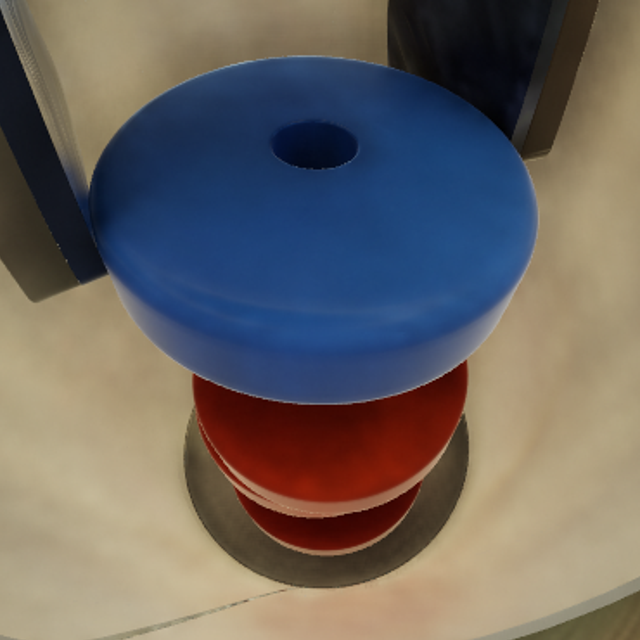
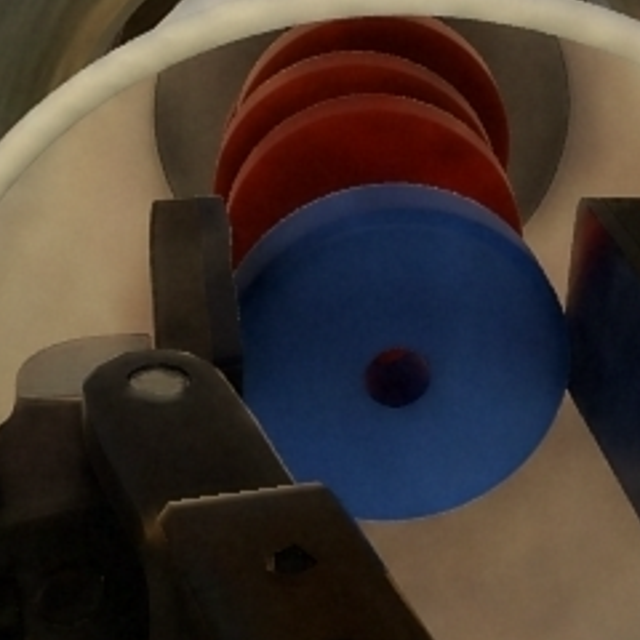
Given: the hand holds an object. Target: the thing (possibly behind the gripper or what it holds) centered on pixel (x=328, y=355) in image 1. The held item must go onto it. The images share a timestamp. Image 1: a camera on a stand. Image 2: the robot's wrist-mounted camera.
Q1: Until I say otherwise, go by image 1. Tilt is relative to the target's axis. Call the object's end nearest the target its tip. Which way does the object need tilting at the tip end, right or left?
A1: Right
